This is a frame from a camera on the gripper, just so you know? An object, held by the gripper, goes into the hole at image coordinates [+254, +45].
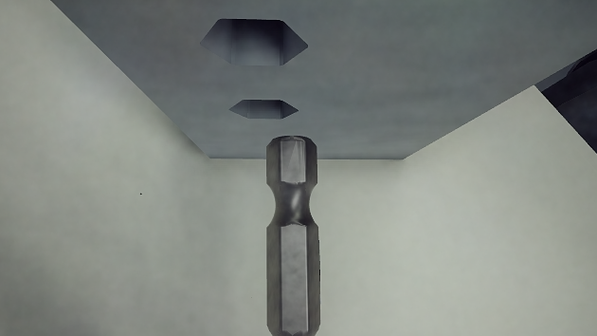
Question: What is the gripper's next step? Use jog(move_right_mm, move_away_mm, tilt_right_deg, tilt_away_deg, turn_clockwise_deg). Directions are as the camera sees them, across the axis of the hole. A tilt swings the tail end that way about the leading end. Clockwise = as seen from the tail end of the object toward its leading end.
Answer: jog(-4.9, -9.5, -1, 0, 0)
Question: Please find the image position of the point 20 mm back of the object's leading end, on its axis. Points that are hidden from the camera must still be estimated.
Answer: (293, 286)
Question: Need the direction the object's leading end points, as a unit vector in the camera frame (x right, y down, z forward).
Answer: [-0.02, -0.99, 0.15]
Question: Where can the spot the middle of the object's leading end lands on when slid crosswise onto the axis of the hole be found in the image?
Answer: (253, 121)
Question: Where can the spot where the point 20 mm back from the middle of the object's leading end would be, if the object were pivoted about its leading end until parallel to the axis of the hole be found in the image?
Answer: (291, 286)
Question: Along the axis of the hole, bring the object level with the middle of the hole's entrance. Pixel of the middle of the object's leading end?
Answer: (291, 76)
